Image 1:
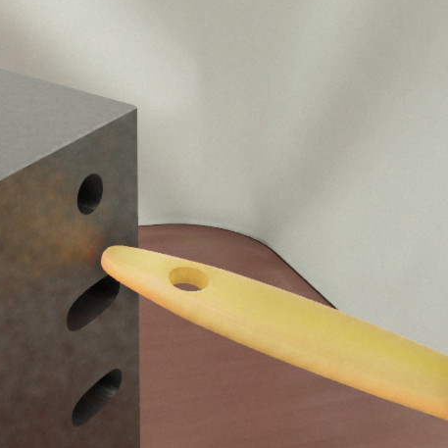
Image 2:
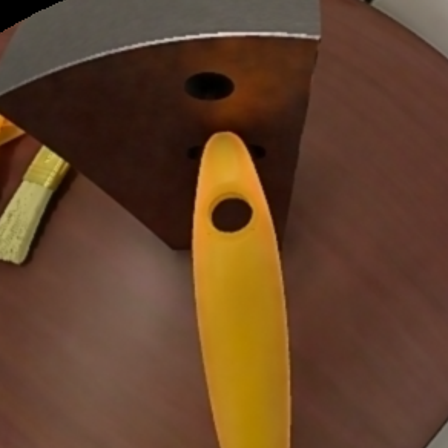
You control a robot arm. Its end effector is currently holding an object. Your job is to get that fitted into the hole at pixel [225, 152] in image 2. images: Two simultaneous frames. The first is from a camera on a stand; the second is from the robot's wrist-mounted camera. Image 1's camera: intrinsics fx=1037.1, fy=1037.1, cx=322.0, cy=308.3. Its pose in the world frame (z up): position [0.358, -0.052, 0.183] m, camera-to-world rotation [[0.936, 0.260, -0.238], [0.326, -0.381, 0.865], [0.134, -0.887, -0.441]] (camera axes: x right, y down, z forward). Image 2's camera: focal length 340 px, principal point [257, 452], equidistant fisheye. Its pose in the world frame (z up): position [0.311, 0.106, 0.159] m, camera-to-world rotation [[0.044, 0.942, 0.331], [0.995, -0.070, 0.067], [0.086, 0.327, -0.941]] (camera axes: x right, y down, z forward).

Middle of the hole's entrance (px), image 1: [94, 301]
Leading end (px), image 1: [103, 255]
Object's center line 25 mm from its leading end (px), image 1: [225, 302]
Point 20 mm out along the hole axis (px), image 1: [183, 333]
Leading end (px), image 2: [223, 133]
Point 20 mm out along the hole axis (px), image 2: [218, 233]
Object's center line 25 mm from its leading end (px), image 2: [235, 254]
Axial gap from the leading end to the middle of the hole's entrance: 1.8 mm
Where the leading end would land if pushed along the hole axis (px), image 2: [223, 126]
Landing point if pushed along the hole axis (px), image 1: [95, 252]
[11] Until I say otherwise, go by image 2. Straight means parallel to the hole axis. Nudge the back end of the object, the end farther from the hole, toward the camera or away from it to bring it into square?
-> Toward the camera
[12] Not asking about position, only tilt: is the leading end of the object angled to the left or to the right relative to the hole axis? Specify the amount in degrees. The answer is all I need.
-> 9° left
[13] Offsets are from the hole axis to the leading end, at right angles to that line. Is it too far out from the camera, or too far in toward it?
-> Too far in toward the camera, 10.5 mm.
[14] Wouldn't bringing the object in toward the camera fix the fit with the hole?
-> No
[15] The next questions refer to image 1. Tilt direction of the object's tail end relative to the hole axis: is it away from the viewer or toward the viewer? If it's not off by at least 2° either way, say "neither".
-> Away
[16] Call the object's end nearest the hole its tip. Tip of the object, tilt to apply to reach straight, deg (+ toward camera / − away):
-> -12°
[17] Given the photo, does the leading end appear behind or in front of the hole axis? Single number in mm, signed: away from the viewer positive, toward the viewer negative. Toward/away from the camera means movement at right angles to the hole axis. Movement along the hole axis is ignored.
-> -5.6
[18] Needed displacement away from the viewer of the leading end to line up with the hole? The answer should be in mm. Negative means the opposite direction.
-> 5.6
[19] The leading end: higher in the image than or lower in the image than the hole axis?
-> Higher
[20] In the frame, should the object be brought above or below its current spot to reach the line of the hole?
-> Below
